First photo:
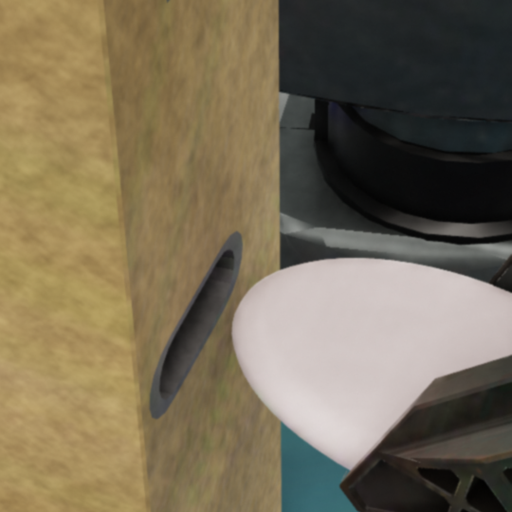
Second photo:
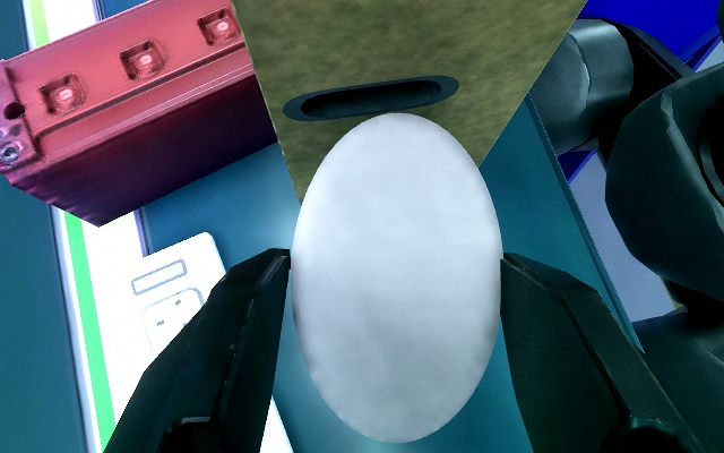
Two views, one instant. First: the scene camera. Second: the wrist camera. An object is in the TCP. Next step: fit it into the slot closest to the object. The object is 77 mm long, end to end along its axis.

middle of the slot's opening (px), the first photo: (198, 322)
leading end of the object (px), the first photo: (245, 296)
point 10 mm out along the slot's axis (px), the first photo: (251, 333)
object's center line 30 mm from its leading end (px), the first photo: (397, 363)
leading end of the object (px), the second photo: (400, 113)
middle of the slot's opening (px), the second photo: (371, 99)
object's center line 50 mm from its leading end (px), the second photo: (396, 317)
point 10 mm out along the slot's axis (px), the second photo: (378, 134)
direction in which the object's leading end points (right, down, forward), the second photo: [0.03, -0.98, 0.18]
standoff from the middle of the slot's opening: 7 mm
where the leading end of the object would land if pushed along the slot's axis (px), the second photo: (395, 90)
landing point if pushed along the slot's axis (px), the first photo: (209, 288)
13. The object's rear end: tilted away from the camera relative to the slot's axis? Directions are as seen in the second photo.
yes
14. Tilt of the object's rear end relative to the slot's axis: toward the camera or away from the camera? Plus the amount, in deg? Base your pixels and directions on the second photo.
away, 4°
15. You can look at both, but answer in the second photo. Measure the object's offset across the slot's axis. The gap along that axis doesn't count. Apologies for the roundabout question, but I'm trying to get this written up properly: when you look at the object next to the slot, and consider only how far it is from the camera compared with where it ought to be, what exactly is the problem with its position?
It's too close to the camera
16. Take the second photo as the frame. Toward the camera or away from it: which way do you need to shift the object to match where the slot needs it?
Away
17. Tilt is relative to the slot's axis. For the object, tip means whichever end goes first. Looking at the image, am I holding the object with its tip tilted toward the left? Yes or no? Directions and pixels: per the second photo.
No
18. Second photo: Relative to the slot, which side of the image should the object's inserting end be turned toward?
Left
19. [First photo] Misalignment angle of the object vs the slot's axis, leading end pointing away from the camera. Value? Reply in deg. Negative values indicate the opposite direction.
4
